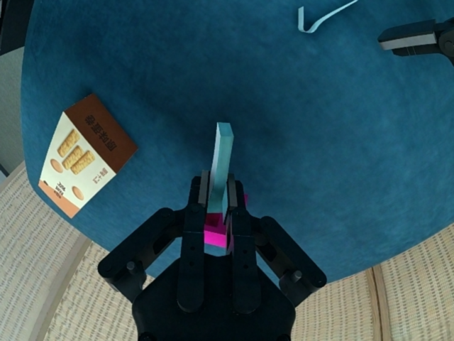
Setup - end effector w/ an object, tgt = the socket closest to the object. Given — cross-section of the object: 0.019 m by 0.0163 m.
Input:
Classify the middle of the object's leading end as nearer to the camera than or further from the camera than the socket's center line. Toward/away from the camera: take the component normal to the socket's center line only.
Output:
nearer
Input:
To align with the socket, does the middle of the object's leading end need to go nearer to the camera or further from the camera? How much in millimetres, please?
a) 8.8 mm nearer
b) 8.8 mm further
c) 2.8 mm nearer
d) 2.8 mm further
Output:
b
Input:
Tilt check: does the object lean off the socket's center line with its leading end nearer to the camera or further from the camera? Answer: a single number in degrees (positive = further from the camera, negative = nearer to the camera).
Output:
-1
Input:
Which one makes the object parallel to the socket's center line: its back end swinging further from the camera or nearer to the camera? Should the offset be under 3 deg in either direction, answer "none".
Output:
none
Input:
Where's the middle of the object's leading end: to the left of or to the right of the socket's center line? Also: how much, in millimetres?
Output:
left, 0.3 mm
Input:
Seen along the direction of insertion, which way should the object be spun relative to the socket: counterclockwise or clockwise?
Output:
It should be spun clockwise.
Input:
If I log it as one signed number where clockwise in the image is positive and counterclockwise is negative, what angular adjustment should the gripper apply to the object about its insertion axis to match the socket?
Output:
18°
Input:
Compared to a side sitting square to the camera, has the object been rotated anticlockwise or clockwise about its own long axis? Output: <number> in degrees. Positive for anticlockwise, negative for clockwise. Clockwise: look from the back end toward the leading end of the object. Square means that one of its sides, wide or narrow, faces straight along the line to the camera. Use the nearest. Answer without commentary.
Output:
10
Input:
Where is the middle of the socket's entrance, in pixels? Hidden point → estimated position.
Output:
(210,218)
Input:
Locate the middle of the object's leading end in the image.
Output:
(212,204)
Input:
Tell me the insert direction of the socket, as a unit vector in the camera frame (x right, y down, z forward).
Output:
[-0.13, 0.76, 0.64]
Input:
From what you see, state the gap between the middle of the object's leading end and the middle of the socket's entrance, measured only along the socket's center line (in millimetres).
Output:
32.4 mm
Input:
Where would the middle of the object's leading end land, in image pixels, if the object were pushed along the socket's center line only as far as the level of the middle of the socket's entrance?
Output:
(209,224)
